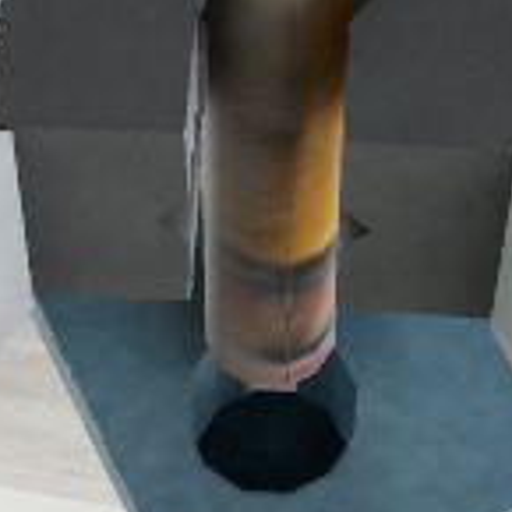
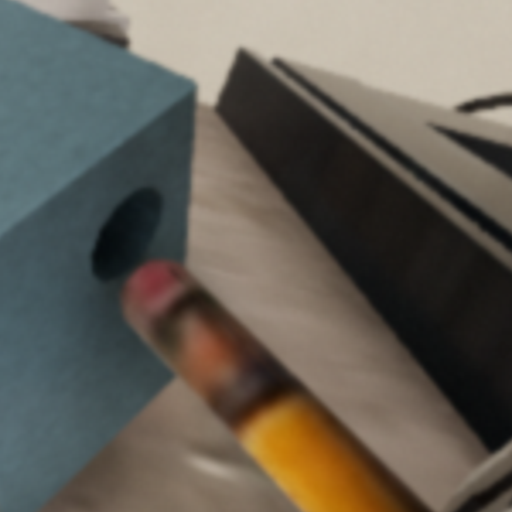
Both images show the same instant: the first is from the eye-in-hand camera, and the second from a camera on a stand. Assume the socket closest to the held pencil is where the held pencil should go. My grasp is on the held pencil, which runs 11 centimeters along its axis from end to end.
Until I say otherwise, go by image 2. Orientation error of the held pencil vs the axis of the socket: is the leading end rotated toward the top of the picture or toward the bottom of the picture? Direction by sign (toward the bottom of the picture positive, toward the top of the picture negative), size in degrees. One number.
-12
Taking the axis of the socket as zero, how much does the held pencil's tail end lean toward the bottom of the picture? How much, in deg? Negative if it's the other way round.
12
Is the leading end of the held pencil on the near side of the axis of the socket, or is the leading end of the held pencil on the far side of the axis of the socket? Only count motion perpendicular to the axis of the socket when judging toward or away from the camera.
far side
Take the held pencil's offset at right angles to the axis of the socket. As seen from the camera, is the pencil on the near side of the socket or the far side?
far
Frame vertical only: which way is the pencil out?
Toward the bottom
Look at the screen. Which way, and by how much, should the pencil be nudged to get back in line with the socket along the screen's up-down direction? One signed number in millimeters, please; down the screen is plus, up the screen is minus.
-3.1 mm
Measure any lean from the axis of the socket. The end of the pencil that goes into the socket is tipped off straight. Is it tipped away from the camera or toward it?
toward
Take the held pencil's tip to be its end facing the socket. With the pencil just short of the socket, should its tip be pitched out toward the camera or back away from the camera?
Back away from the camera
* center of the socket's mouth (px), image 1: [270, 406]
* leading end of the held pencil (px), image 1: [270, 341]
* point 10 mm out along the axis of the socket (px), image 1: [270, 376]
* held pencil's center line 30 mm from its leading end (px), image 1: [276, 107]
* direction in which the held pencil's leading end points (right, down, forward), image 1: [-0.02, 0.57, 0.82]
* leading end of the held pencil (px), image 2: [140, 278]
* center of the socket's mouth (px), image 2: [128, 235]
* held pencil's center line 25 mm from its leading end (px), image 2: [324, 467]
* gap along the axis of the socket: 3.1 mm
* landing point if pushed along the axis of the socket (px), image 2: [118, 264]
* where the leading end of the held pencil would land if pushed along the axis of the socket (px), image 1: [270, 351]
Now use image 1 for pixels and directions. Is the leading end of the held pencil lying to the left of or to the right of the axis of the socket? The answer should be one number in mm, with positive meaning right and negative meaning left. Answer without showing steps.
0.0
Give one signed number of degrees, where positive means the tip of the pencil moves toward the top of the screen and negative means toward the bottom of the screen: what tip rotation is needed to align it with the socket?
14
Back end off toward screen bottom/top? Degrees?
Toward screen top, 14°
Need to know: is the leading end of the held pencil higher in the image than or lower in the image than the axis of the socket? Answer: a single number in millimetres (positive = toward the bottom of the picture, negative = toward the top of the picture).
-3.6
